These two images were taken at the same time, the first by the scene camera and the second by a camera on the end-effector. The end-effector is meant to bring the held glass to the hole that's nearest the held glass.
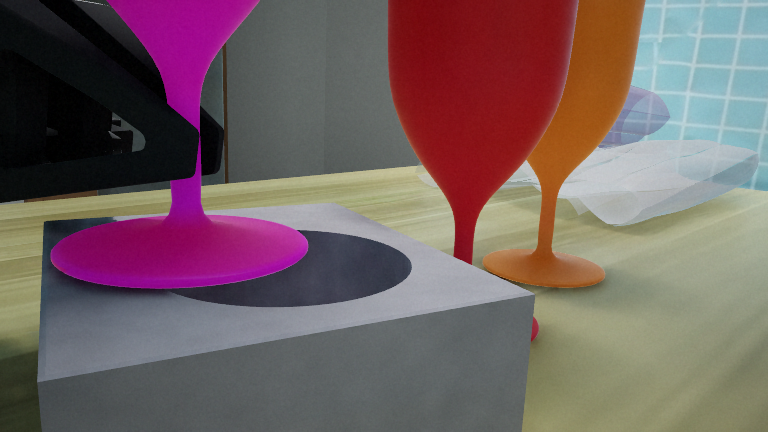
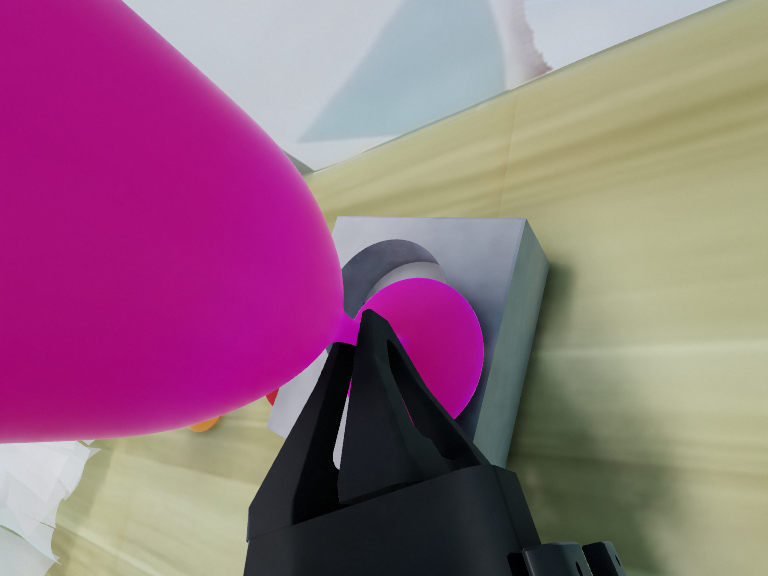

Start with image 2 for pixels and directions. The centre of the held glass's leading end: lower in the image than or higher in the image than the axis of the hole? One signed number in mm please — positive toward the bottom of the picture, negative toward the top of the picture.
15.1
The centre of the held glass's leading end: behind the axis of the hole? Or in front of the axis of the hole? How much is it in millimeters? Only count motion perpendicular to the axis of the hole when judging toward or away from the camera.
27.7 mm in front
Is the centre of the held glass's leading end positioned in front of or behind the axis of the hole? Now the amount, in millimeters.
27.7 mm in front
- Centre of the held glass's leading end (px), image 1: (187, 248)
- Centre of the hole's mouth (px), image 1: (284, 260)
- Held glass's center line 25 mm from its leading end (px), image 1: (185, 170)
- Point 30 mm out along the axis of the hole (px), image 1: (284, 164)
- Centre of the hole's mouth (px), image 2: (378, 307)
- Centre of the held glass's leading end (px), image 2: (406, 353)
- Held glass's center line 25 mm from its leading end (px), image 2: (377, 342)
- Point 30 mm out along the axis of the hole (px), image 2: (342, 290)
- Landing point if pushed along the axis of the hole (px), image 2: (408, 353)
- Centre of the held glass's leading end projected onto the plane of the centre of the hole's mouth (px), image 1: (187, 252)
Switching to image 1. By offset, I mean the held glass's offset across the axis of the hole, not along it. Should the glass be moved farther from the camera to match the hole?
No
